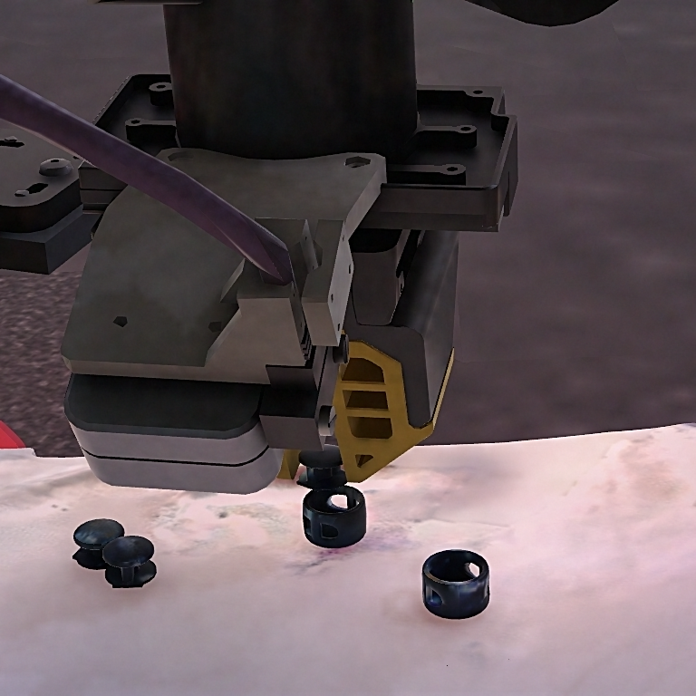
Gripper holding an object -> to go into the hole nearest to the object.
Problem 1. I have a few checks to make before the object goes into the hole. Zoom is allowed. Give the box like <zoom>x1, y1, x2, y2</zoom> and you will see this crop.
<zoom>280, 440, 390, 550</zoom>
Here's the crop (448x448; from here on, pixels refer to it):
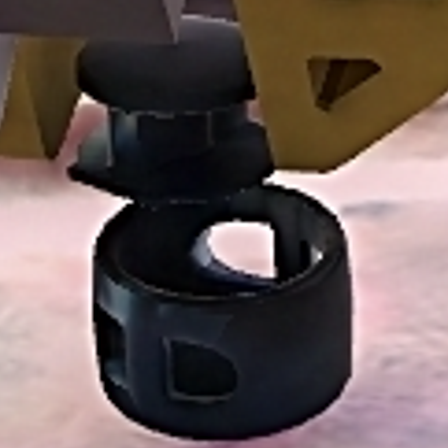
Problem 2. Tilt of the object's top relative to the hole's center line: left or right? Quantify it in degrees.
Right, 1°
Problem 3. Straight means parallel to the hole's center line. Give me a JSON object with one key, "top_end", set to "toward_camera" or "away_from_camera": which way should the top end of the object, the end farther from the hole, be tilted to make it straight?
{"top_end": "toward_camera"}
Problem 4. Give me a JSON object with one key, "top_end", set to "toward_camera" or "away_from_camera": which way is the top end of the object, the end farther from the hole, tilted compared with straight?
{"top_end": "away_from_camera"}
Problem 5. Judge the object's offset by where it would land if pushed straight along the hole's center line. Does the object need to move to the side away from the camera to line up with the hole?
No
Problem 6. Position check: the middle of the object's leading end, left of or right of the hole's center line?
Left
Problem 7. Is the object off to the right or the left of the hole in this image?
The left
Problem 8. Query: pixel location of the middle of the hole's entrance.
[219, 240]
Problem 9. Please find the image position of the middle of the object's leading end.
[179, 163]
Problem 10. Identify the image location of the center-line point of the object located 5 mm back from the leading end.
[177, 91]
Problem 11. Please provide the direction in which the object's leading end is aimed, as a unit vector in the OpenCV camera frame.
[0.02, 0.94, 0.34]
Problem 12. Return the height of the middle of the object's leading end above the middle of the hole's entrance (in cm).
0.15 cm
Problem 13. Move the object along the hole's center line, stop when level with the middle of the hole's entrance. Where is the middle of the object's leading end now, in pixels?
[180, 183]
